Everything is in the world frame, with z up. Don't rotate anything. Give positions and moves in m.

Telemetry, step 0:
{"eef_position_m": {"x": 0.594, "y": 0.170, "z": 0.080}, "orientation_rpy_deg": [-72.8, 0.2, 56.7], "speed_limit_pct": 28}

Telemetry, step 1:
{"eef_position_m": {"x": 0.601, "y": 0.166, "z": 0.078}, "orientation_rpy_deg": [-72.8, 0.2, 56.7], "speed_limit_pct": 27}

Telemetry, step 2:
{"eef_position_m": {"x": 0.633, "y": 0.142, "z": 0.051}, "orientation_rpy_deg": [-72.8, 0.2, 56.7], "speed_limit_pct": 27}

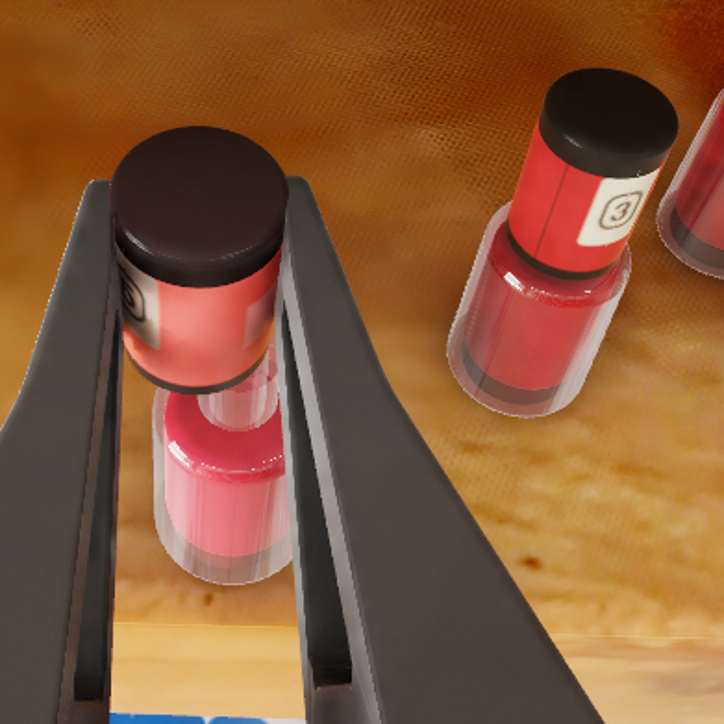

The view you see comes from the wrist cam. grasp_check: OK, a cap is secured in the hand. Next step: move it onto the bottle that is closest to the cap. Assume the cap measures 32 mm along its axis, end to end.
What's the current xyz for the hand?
{"x": 0.633, "y": 0.142, "z": 0.051}
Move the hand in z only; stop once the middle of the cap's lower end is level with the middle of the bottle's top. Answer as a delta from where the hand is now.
{"x": 0.000, "y": 0.000, "z": -0.010}
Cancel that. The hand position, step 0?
{"x": 0.594, "y": 0.170, "z": 0.080}
